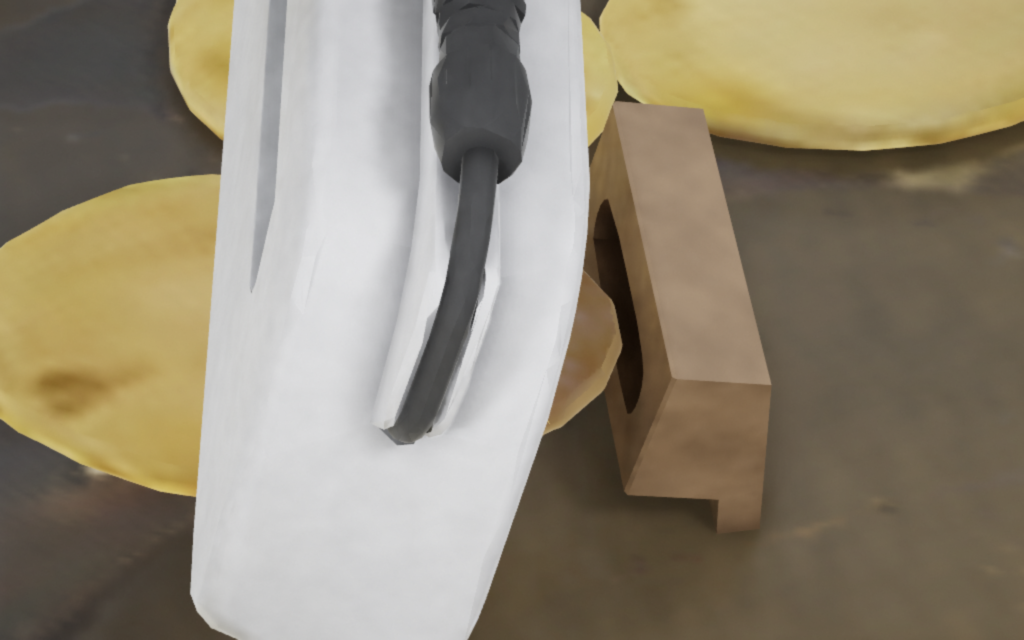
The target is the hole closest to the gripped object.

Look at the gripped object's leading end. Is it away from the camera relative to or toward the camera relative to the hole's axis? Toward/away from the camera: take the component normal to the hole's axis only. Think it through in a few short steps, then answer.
Leading end at (618, 329), hole at (618, 301)
Gap along the axis ≈ 1.3 mm
Pushed straight in, it lands at (625, 330)
Its miss has a component of 9.5 px toward the camera
Scale that way ≈ 1.78 px/mm
Offset = 9.5 / 1.78 = 5.3 mm
So: toward
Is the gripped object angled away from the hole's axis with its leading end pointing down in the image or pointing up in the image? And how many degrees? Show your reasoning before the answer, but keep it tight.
Leading end at (618, 329)
50 mm back along its center line: (319, 328)
If it were straight, that would be at (323, 310)
The difference has a component of 18.3 px down in the image
At about 6.15 px/mm, that's 18.3 / 6.15 = 3.0 mm
Its back end leans asin(3.0 / 50) = 3° that way, so its leading end points up in the image
So: 3° up
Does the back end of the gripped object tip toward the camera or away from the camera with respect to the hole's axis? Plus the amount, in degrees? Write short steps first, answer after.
If it were straight, the gripped object would be seen about 73° from end-on
It's seen about 77° from end-on
Its back end leans 77 - 73 = 4° away from the camera, so its leading end points toward the camera
So: 4° away
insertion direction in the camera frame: [0.96, 0.06, 0.26]
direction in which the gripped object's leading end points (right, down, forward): [0.98, 0.01, 0.19]
